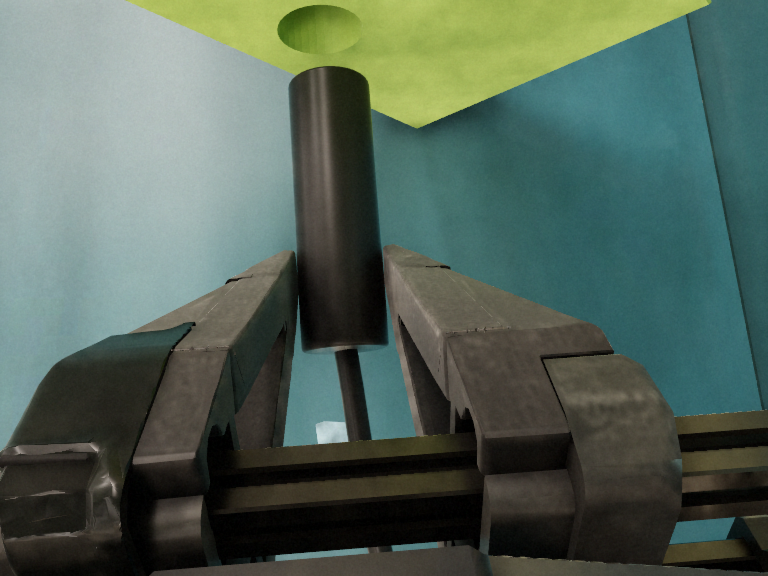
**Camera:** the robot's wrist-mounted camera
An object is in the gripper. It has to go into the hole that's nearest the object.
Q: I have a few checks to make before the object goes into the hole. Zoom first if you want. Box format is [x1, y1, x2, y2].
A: [70, 0, 510, 440]
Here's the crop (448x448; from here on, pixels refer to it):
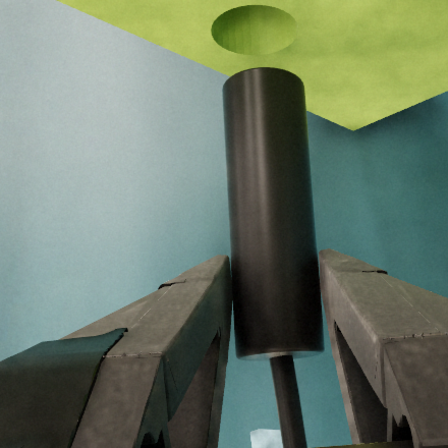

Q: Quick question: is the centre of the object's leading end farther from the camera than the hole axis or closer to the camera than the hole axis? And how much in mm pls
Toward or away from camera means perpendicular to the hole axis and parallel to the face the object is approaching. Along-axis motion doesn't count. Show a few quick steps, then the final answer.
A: Leading end at [263, 87], hole at [255, 31]
Gap along the axis ≈ 14.4 mm
Pushed straight in, it lands at [260, 38]
Its miss has a component of 6.9 px farther from the camera
Scale that way ≈ 2.12 px/mm
Offset = 6.9 / 2.12 = 3.3 mm
Final answer: farther, 3.3 mm

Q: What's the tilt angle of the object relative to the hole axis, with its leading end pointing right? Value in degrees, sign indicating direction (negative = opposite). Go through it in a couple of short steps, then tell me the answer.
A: Leading end at [263, 87]
50 mm back along its center line: [275, 269]
If it were straight, that would be at [275, 269]
The difference has a component of 0.1 px left
At about 3.96 px/mm, that's 0.1 / 3.96 = 0.0 mm
Its back end leans asin(0.0 / 50) = 0° that way
Final answer: 0

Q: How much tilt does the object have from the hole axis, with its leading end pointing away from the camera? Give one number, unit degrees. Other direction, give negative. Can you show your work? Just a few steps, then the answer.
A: Leading end at [263, 87]
50 mm back along its center line: [275, 269]
If it were straight, that would be at [275, 269]
The difference has a component of 0.3 px closer to the camera
At about 0.87 px/mm, that's 0.3 / 0.87 = 0.3 mm
Its back end leans asin(0.3 / 50) = 0° that way
Final answer: 0

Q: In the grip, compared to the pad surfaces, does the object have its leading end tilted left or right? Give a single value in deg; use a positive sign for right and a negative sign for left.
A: 0

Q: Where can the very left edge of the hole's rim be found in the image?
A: [211, 33]

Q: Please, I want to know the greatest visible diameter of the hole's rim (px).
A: 88 px

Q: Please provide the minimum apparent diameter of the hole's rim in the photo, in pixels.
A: 50 px

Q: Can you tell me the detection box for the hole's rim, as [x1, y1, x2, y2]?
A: [210, 4, 298, 55]

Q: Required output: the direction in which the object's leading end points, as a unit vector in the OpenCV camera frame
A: [-0.08, -0.98, 0.19]

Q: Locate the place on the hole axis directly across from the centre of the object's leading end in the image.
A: [258, 81]

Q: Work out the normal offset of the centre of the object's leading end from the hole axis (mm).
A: 3.5 mm
